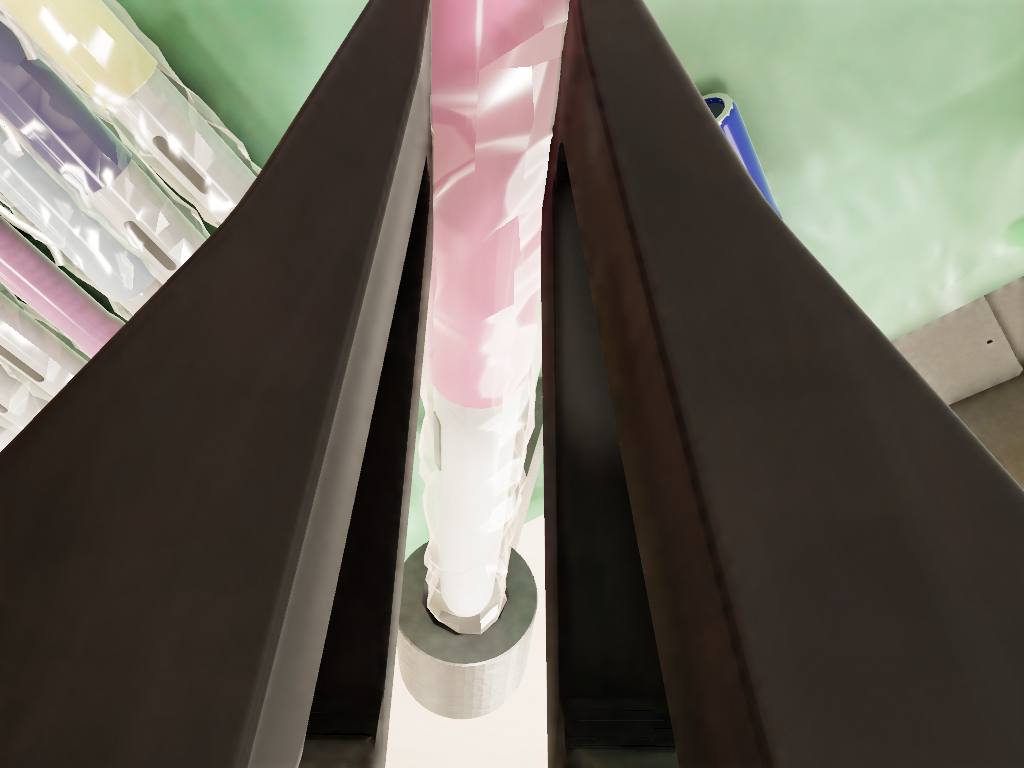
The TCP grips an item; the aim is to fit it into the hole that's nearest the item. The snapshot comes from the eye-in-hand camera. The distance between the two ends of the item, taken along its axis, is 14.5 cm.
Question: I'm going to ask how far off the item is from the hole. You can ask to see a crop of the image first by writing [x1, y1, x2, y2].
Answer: [290, 340, 690, 740]
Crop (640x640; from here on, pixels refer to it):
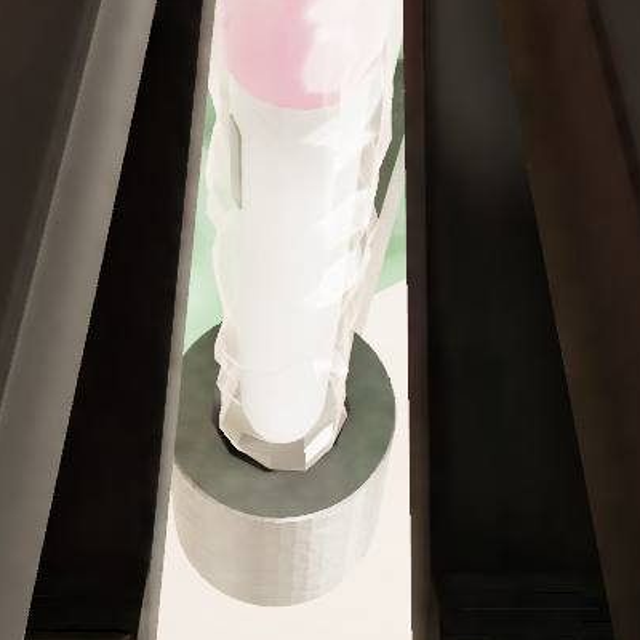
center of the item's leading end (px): [282, 412]
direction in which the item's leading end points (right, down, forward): [-0.07, 0.59, 0.80]
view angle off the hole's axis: 27 degrees
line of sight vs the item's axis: 21 degrees
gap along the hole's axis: 3.5 mm
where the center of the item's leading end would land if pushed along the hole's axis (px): [282, 425]
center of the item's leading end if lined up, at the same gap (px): [281, 393]
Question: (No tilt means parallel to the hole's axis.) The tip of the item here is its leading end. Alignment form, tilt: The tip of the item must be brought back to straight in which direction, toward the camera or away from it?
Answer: The tip must be brought back 5° toward the camera.
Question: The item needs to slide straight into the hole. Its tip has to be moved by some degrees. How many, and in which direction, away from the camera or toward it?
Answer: 5 degrees, toward the camera.
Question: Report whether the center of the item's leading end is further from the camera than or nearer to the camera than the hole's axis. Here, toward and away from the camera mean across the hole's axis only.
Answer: nearer
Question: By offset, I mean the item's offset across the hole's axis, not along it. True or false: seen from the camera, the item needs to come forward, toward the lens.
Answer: False
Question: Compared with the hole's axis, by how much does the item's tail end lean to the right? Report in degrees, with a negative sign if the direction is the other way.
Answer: 0
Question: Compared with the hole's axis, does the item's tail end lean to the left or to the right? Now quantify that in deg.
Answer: 0 degrees
